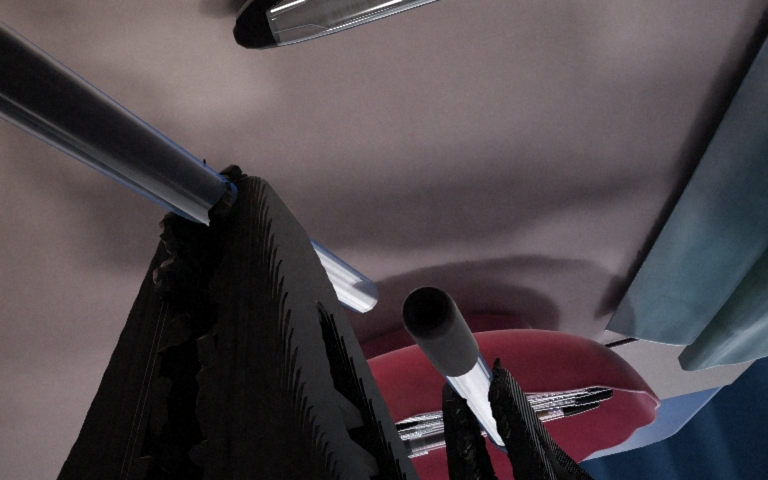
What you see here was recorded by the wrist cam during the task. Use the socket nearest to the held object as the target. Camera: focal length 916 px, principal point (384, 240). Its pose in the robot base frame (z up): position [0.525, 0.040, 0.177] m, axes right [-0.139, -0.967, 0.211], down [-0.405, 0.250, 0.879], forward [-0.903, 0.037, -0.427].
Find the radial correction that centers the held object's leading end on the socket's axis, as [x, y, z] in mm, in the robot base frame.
[1.0, -7.9, 0.4]
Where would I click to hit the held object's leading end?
(361, 295)
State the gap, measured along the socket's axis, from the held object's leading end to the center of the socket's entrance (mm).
11.8 mm
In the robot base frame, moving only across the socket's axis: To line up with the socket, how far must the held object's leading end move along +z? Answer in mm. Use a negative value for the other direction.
0.4
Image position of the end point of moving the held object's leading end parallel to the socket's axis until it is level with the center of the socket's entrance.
(381, 320)
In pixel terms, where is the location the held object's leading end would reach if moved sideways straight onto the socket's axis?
(409, 283)
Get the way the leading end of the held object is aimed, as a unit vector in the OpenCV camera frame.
[0.25, 0.23, 0.94]
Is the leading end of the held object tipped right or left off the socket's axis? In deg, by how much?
left, 1°
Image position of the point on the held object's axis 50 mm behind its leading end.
(235, 217)
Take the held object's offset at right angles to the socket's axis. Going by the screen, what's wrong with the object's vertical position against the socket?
It's low
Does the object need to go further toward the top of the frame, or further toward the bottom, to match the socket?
Further toward the top
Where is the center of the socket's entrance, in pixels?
(426, 309)
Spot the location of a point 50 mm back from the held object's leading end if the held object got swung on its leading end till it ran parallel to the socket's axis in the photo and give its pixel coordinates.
(233, 134)
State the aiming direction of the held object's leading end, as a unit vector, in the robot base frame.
[-0.98, -0.15, -0.15]
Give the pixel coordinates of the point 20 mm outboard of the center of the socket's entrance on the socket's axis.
(396, 263)
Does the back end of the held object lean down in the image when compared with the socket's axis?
yes
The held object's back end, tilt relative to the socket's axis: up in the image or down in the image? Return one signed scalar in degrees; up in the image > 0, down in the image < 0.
-11
